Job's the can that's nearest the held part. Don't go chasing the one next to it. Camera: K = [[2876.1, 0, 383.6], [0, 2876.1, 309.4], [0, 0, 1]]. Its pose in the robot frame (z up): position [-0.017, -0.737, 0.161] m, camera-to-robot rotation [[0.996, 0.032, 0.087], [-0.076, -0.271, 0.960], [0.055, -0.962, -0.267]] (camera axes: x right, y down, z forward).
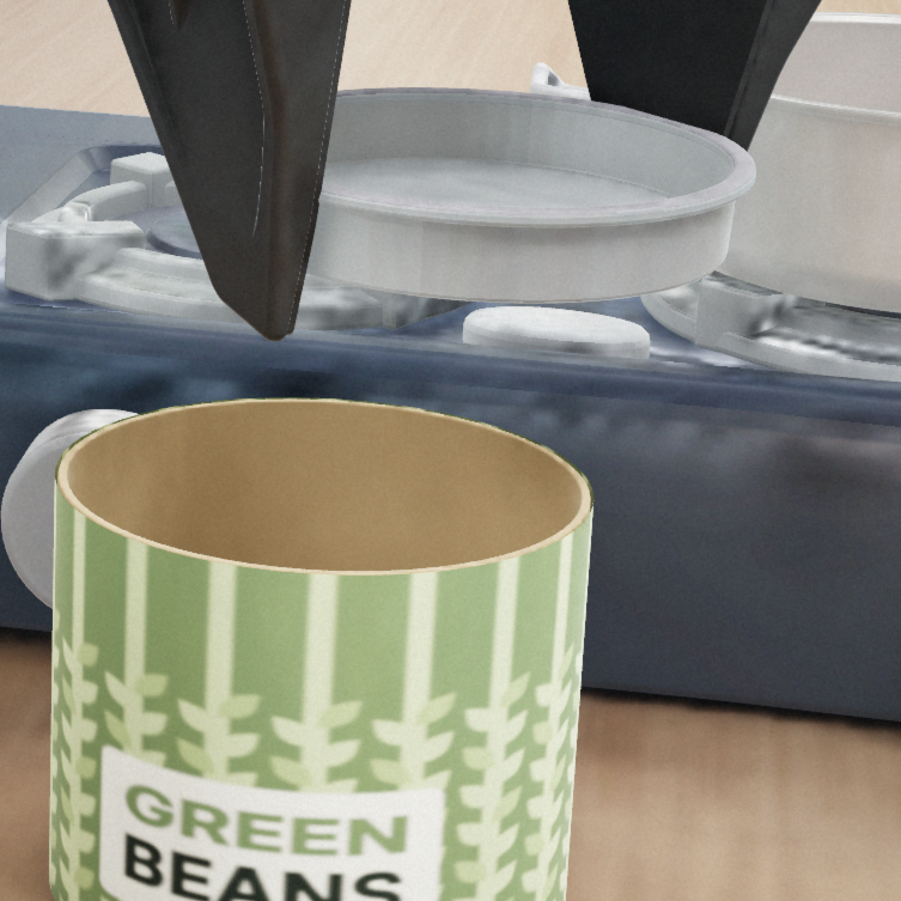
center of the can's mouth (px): [325, 478]
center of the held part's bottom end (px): [478, 234]
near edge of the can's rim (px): [313, 570]
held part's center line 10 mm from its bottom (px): [483, 152]
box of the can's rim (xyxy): [67, 401, 582, 571]
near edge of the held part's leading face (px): [480, 303]
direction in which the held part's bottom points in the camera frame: [-0.05, 0.96, 0.28]
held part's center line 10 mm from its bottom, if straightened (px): [483, 152]
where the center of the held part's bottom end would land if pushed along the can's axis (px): [463, 458]
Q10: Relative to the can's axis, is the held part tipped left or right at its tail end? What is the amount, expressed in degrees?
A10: 0 degrees
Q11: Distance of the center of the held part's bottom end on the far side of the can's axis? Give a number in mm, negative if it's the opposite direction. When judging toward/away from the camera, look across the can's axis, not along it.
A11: 10.5
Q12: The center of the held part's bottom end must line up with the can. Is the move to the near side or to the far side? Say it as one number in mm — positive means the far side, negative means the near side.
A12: -10.5
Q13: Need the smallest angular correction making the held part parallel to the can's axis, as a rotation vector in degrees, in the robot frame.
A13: [-1, 0, 0]
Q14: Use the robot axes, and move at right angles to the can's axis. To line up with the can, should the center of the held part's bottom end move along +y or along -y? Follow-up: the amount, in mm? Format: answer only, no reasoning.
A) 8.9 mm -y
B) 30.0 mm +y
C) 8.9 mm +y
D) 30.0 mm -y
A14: A
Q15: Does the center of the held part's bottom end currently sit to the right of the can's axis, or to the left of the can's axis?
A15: right
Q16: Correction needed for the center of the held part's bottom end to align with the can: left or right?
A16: left
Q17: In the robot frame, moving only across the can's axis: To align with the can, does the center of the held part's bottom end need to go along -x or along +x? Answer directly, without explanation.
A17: -x
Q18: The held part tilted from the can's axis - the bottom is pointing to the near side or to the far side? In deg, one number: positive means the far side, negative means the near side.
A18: 1
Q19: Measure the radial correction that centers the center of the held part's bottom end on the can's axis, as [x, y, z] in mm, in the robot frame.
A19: [-17.3, -8.9, 0.0]
